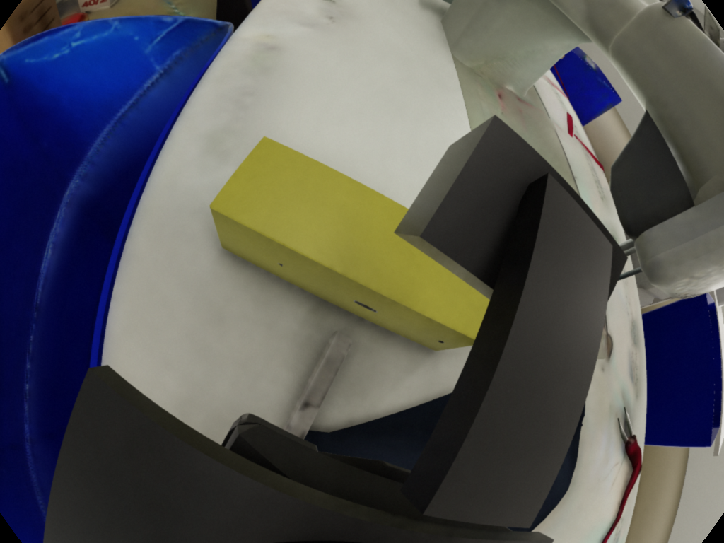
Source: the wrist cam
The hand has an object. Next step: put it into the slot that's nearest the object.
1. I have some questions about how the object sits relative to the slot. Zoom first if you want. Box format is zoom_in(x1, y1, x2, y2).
zoom_in(250, 280, 380, 410)
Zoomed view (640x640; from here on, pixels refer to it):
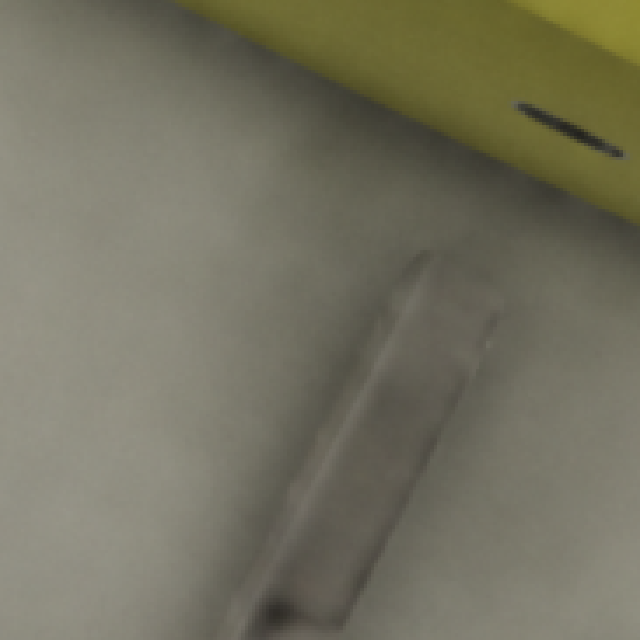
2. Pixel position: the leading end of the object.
(463, 273)
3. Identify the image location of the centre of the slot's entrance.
(569, 130)
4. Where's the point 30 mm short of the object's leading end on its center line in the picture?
(333, 525)
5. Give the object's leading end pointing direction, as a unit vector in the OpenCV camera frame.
[0.41, -0.78, 0.48]
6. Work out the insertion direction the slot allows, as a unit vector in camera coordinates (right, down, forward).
[0.36, -0.84, 0.40]
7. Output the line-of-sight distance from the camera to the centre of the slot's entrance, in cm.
15.8 cm
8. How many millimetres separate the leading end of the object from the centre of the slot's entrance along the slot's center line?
18.2 mm
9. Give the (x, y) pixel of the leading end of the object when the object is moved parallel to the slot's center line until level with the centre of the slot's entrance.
(526, 121)
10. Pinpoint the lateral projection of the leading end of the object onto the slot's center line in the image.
(506, 285)
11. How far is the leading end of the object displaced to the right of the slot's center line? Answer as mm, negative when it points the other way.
-4.6
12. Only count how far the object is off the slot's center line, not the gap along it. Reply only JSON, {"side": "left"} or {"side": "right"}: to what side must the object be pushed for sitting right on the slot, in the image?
{"side": "right"}
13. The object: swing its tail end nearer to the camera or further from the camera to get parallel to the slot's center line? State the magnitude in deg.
further, 5°
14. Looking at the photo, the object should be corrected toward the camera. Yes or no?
Yes
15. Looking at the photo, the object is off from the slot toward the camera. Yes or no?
No
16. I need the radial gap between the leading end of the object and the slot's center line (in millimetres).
5.4 mm
